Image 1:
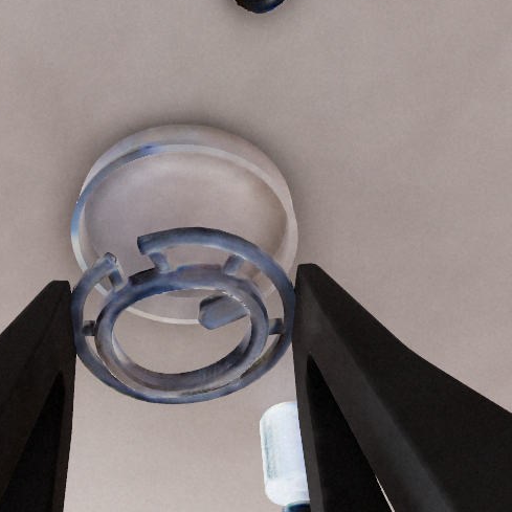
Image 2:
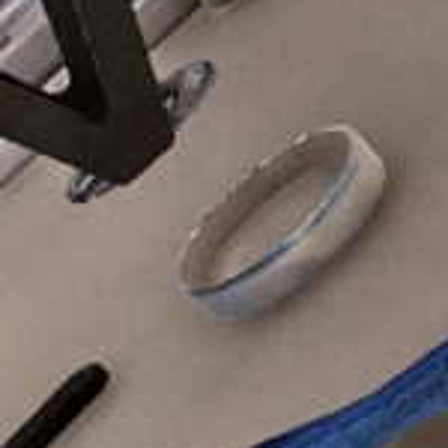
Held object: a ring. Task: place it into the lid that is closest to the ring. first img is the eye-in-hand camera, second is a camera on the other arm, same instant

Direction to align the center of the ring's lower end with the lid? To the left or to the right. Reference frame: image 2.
Right

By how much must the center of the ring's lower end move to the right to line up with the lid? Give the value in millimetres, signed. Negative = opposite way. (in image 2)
6.9

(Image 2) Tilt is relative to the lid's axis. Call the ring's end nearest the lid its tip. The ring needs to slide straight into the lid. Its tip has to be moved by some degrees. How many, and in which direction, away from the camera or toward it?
3 degrees, away from the camera.

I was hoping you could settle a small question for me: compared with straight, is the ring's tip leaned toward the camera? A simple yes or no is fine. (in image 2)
Yes

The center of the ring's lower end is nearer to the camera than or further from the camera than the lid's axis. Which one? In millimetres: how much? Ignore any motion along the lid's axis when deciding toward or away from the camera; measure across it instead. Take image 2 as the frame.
0.3 mm further

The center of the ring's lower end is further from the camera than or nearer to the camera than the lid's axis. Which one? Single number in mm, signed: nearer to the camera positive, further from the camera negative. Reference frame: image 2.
-0.3

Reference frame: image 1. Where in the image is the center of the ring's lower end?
(178, 319)

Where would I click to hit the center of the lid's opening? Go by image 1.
(183, 243)

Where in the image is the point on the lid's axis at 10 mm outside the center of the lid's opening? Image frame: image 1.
(182, 273)

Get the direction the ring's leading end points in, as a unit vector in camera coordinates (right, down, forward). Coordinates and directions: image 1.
[-0.01, -0.42, 0.91]

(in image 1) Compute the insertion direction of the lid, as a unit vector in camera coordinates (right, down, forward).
[0.04, -0.44, 0.90]

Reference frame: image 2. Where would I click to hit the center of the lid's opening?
(263, 209)

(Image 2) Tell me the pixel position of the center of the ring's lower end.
(144, 138)

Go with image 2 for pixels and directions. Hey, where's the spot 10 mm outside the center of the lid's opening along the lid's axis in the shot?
(232, 178)

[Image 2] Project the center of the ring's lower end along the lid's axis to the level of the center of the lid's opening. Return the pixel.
(237, 232)

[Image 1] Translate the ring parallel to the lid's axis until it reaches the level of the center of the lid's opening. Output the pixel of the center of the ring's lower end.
(184, 216)
